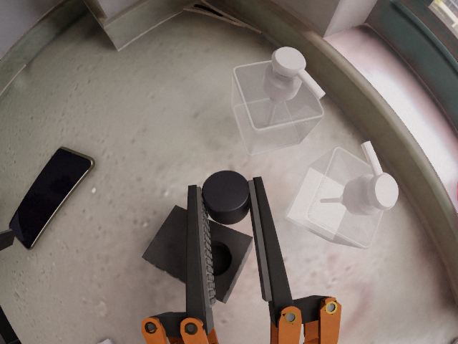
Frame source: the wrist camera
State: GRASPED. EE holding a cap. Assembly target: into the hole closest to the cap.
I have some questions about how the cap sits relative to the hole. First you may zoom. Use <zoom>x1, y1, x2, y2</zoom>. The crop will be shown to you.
<zoom>150, 130, 320, 300</zoom>
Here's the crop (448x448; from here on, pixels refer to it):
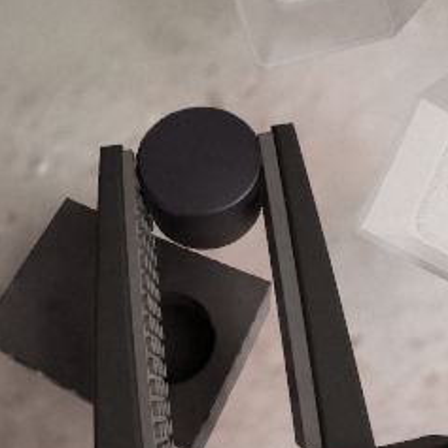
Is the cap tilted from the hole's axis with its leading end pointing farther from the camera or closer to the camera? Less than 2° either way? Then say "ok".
Farther
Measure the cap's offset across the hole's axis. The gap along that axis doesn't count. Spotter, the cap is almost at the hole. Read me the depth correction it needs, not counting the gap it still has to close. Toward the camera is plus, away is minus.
+18.2 mm
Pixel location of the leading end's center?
[205, 197]
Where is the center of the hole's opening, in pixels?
[164, 336]
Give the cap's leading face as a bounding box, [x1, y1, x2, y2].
[149, 147, 262, 250]
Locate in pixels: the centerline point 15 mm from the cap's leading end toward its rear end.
[200, 165]
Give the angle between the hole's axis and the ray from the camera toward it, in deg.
18°
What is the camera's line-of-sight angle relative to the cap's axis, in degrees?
26°
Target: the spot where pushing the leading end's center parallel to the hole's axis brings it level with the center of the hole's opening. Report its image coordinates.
[214, 259]
